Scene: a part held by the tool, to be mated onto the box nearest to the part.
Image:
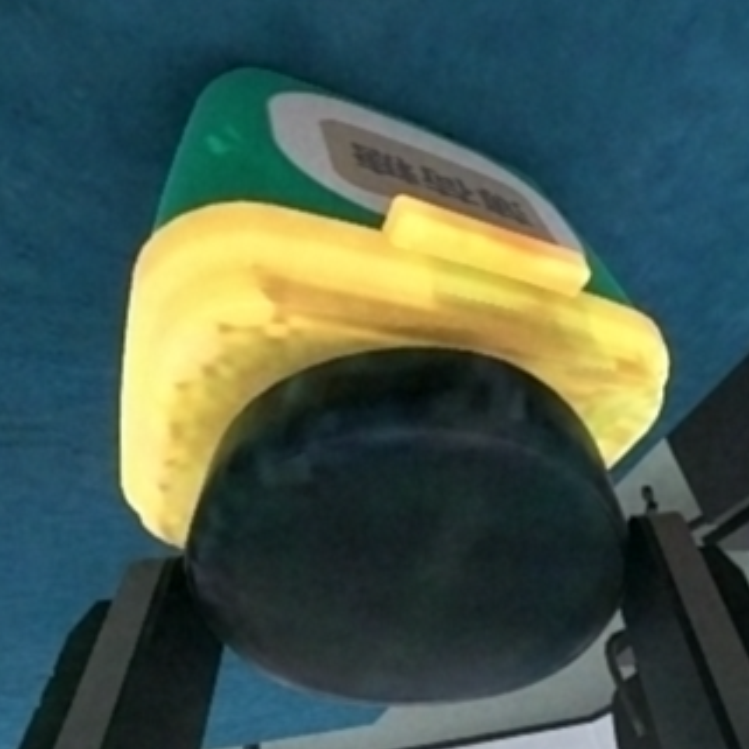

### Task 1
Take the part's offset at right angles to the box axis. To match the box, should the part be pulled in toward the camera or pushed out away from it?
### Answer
Pushed out
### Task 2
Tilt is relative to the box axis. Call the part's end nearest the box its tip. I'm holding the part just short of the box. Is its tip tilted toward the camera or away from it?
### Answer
Away from the camera.
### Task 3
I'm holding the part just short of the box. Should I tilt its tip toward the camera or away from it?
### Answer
Toward the camera.
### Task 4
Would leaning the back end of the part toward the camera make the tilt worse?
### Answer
Yes
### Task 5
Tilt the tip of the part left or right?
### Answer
Left
